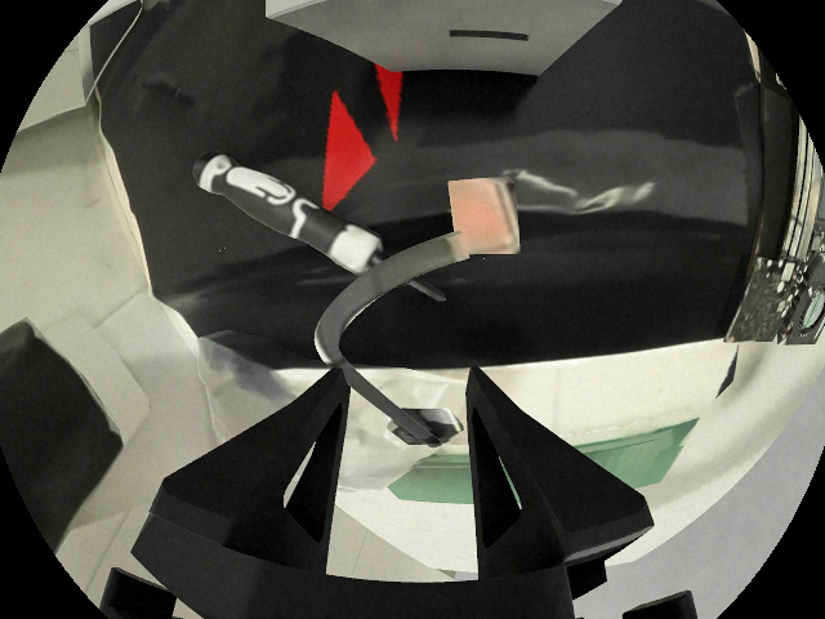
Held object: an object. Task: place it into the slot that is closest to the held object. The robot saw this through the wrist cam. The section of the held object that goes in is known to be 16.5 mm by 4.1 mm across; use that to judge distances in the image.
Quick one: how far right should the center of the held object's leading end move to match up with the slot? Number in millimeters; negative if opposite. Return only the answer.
0
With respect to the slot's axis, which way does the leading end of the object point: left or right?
Right
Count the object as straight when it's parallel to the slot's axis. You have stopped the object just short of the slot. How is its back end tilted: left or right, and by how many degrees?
Left, 2°
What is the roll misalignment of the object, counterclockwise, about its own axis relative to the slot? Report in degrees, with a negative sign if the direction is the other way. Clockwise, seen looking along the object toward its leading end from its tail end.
-12
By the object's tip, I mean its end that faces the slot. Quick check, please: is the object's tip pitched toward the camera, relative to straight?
Yes
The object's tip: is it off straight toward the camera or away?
Toward, by 7°.
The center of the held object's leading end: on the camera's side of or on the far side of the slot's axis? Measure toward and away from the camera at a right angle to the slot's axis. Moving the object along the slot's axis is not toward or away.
Camera's side
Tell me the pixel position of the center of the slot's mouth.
(488, 34)
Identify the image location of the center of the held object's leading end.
(486, 177)
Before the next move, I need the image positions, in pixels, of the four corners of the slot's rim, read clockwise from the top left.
(446, 30), (531, 34), (528, 41), (449, 36)
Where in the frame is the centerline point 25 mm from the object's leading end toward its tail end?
(476, 271)
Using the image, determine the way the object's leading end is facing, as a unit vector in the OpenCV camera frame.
[-0.02, -0.75, -0.67]
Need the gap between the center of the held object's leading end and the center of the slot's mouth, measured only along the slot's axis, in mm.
34
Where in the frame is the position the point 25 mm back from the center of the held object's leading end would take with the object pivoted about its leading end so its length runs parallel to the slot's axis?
(478, 277)
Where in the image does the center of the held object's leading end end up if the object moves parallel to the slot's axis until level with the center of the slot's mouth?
(488, 28)
